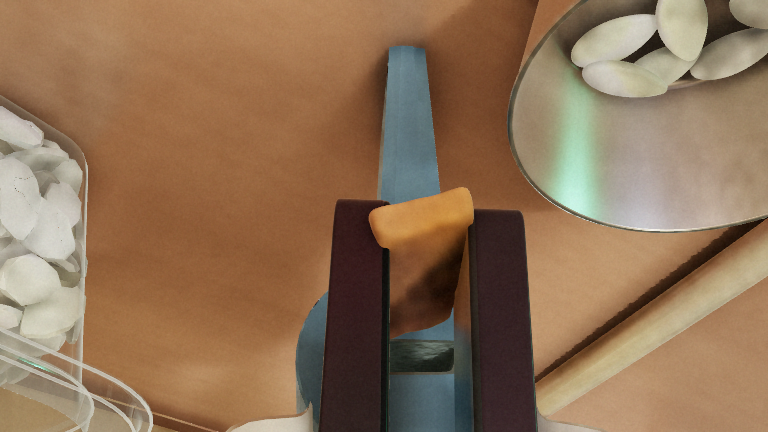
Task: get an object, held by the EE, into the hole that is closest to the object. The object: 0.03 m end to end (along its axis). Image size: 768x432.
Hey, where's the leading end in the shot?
[409, 324]
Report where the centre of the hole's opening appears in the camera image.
[415, 357]
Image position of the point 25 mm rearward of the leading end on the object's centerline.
[422, 230]
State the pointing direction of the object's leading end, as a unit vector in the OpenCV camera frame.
[-0.04, 0.55, 0.83]
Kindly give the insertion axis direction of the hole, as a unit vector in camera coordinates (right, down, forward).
[-0.07, 0.61, 0.79]
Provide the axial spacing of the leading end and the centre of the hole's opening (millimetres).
13 mm
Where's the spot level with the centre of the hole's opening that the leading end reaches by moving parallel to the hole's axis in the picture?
[402, 368]
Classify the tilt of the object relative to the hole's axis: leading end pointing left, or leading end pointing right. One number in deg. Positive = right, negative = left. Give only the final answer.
1
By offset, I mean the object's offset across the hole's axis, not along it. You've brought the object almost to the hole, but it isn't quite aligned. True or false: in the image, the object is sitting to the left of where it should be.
True
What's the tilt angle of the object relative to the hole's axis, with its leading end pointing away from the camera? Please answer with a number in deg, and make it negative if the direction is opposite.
4
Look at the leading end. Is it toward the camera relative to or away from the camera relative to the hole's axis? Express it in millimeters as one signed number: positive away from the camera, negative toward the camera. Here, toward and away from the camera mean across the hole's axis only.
-2
